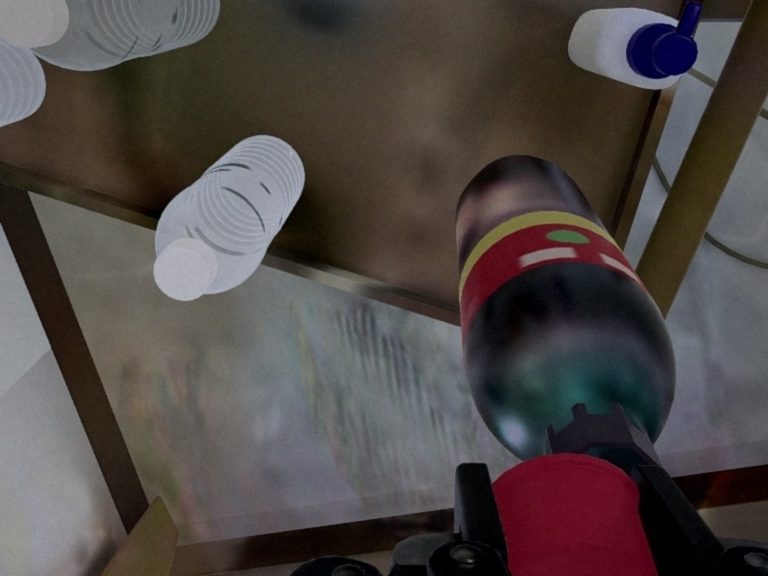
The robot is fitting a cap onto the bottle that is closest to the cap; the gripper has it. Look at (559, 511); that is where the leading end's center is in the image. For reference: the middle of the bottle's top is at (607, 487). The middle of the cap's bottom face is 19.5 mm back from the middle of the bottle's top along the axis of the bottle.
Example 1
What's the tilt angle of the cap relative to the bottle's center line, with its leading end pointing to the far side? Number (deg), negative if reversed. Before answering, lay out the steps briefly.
If it were straight, the cap would be seen about 39° from end-on
It's seen about 48° from end-on
Its back end leans 48 - 39 = 9° to the far side, so its leading end points to the near side
Answer: -9

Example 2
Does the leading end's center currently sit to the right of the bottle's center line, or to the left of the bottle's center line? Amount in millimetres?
left, 11.4 mm

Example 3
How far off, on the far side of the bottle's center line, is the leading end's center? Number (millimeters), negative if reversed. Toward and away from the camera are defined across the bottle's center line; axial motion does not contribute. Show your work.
Leading end at (559, 511), bottle at (607, 487)
Gap along the axis ≈ 19.5 mm
Pushed straight on, it lands at (546, 457)
Its miss has a component of 43.4 px to the near side
Scale that way ≈ 3.65 px/mm
Offset = 43.4 / 3.65 = 11.9 mm
Answer: -11.9
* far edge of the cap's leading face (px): (576, 563)
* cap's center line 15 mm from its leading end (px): (571, 572)
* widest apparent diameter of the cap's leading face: 163 px
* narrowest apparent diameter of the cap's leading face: 113 px
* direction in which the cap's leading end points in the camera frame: [0.04, -0.51, 0.86]
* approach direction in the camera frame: [0.06, -0.37, 0.93]
